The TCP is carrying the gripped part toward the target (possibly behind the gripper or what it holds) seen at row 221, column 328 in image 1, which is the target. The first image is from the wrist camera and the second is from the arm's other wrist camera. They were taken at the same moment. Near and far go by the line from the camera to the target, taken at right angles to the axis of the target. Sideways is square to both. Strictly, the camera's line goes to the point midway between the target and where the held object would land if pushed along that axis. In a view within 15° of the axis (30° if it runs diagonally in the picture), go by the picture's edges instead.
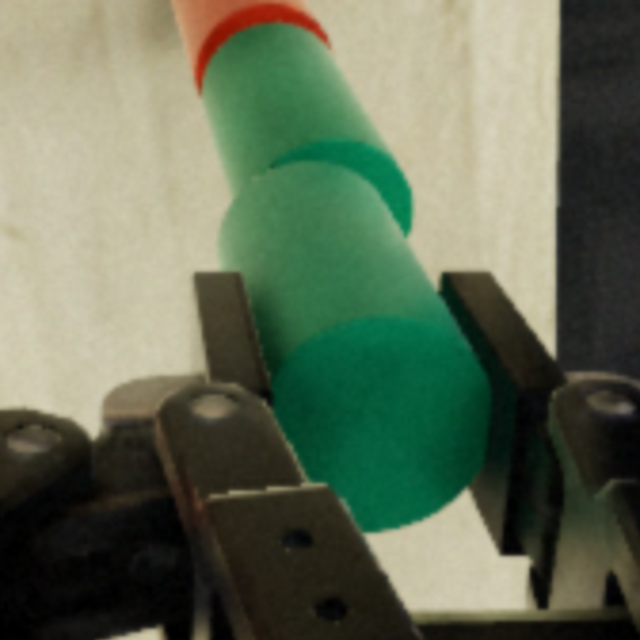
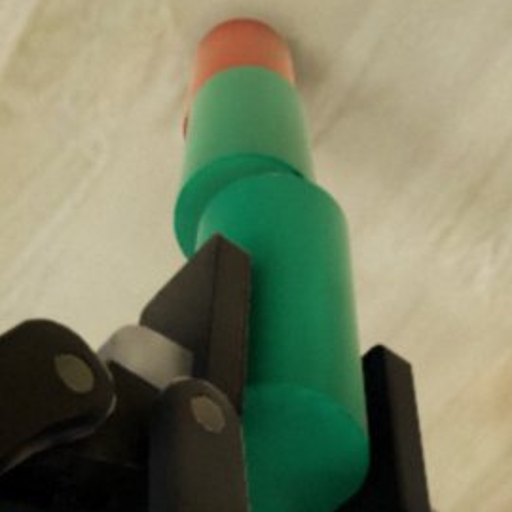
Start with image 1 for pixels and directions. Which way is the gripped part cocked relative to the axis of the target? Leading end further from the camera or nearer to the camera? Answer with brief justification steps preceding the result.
If it were straight, the gripped part would be seen about 31° from end-on
It's seen about 23° from end-on
Its back end leans 31 - 23 = 8° nearer to the camera, so its leading end points further from the camera
Answer: Further
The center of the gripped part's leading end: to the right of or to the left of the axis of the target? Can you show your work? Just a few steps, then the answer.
Leading end at (305, 245), target at (328, 221)
Gap along the axis ≈ 3.9 mm
Pushed straight on, it lands at (300, 234)
Its miss has a component of 30.7 px to the left
Scale that way ≈ 6.01 px/mm
Offset = 30.7 / 6.01 = 5.1 mm
Answer: Left
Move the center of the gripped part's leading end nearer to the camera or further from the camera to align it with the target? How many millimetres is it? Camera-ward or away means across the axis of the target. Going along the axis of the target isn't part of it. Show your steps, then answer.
Image 1: leading end at (305, 245), target at (328, 221)
Image 2: leading end at (273, 237), target at (247, 224)
Let g be the gap along the axis, d the offset away from image 1's camera, and s the offset to the right in image 1
s ≈ -5.1 mm
In image 1 it looks 2.1 mm out along the axis: 0.5 g + 0.86 d + 0.02 s = 2.1
In image 2 it looks 2.7 mm out along the axis: 0.43 g - 0.87 d - 0.24 s = 2.7
Solving: g = 4.0 mm, d = 0.3 mm
Answer: 0.3 mm nearer
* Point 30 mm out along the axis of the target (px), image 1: (370, 316)
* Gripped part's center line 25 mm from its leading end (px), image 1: (329, 309)
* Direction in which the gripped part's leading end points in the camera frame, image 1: [-0.06, -0.35, 0.93]
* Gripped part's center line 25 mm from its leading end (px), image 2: (272, 316)
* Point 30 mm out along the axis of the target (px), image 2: (248, 299)
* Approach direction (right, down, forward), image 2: [0.02, -0.42, 0.91]
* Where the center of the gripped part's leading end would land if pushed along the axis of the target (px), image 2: (273, 228)
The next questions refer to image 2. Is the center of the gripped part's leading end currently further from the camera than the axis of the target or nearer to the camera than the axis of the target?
Further
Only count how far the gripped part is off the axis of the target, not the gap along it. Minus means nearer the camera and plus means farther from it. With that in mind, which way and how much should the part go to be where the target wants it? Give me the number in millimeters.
-1.2 mm
